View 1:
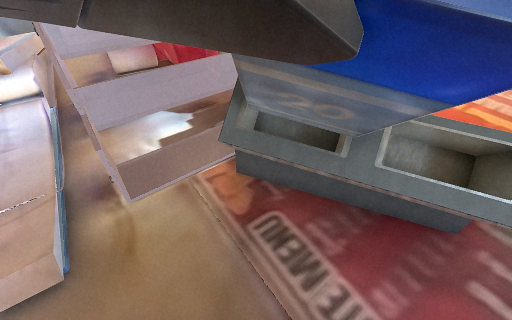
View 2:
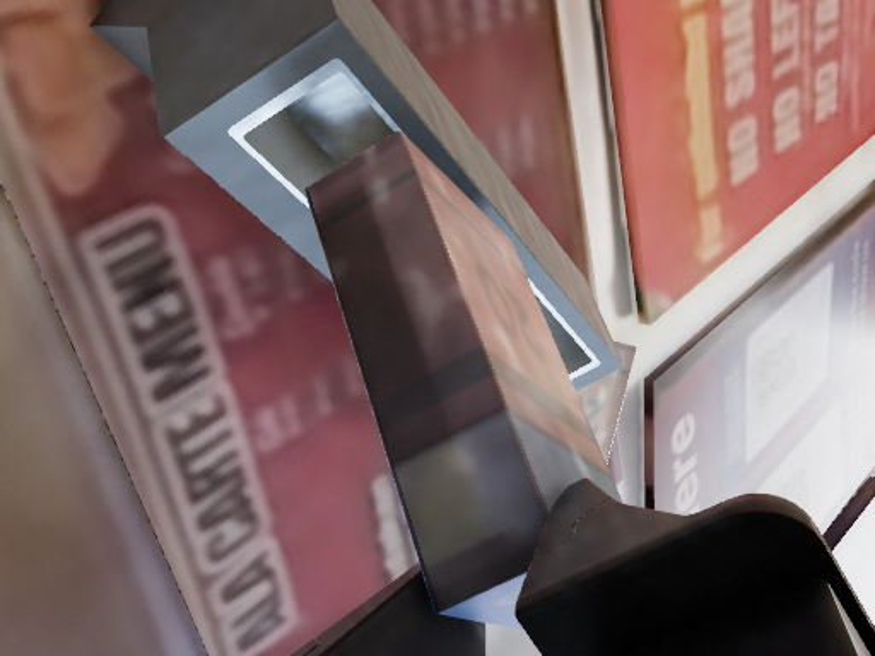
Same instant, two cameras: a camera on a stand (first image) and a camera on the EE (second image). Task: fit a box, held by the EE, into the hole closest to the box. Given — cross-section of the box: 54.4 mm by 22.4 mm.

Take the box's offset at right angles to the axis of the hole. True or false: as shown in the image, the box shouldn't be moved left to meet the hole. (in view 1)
False
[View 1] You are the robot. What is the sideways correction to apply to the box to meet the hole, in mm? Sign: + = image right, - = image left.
-6.5 mm
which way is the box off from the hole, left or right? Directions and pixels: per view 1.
right
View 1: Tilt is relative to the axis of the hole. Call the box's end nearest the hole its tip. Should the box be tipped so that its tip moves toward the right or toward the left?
Its tip should move toward the right.
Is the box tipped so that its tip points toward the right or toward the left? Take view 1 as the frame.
Its tip points toward the left.
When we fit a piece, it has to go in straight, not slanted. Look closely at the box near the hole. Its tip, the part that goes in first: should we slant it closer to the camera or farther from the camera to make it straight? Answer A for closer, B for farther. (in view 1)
A
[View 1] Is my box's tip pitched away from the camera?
Yes.
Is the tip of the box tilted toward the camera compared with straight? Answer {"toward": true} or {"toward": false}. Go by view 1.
{"toward": false}
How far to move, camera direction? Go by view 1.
5.2 mm toward the camera.
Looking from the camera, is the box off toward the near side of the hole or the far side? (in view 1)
Far side
